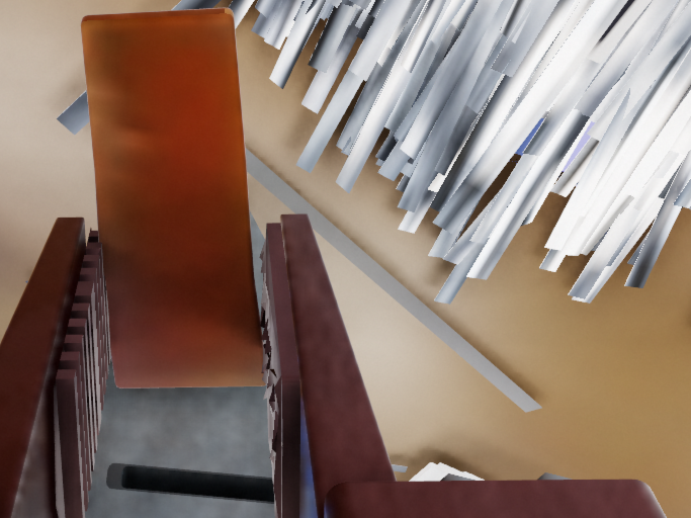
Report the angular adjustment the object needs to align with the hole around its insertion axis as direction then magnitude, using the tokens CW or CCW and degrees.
CW 1.8
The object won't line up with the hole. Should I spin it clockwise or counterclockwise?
Spin it 1.8° clockwise.
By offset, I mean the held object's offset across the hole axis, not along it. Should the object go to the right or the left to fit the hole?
It should go to the right.
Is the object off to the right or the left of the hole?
It's off to the left.
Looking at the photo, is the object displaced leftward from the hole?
Yes
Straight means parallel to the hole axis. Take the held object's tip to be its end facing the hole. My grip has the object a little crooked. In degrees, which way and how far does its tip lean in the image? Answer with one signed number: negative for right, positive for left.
-7.4°
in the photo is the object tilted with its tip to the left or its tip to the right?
right
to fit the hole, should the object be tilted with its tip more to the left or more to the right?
left
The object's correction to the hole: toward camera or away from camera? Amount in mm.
Toward camera, 9.2 mm.
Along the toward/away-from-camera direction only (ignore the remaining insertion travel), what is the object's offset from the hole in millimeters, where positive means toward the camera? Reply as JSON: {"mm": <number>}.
{"mm": -9.2}
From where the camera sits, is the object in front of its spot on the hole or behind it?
behind
